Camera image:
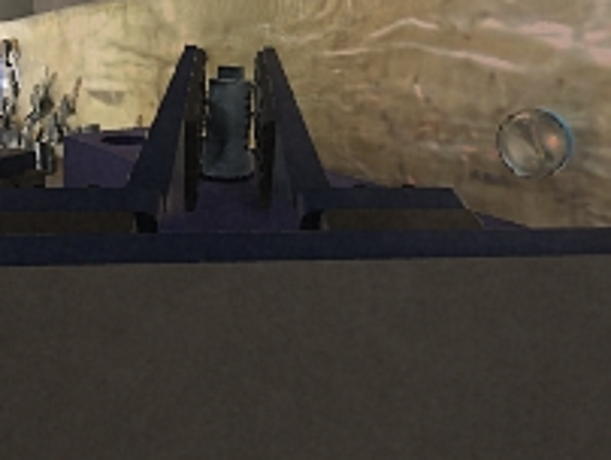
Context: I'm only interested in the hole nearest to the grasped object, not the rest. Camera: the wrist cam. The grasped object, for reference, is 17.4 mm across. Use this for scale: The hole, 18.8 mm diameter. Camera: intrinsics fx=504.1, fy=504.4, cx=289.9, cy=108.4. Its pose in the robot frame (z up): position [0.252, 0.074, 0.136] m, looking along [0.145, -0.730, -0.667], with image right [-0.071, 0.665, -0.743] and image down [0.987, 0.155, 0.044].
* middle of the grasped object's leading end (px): [225, 169]
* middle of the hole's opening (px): [225, 174]
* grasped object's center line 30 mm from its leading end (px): [231, 77]
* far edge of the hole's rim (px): [225, 166]
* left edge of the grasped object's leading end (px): [198, 168]
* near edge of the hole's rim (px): [224, 183]
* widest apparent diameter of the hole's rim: 60 px
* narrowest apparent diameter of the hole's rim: 17 px
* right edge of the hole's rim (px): [255, 175]
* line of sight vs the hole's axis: 74°
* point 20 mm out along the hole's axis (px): [228, 112]
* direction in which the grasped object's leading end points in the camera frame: [-0.08, 0.98, 0.18]

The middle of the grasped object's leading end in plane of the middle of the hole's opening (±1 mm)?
yes
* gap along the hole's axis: 1 mm
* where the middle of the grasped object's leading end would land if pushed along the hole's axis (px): [225, 171]
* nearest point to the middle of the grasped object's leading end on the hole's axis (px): [225, 172]
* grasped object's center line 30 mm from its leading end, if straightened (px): [230, 76]

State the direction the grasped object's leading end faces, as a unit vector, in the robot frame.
[1.00, -0.03, -0.02]

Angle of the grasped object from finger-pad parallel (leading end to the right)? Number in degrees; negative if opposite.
-2

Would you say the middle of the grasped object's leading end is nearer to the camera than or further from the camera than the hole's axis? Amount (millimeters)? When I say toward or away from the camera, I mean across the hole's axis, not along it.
Unclear from this view: somewhere between 1 mm nearer and 14 mm further. I'd look again from closer, or from another side.

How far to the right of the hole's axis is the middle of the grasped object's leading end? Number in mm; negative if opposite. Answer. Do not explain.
0

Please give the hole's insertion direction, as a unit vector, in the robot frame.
[1.00, 0.00, 0.00]

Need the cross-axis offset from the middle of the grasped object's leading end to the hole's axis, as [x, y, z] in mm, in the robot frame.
[0.0, 2.7, 2.0]
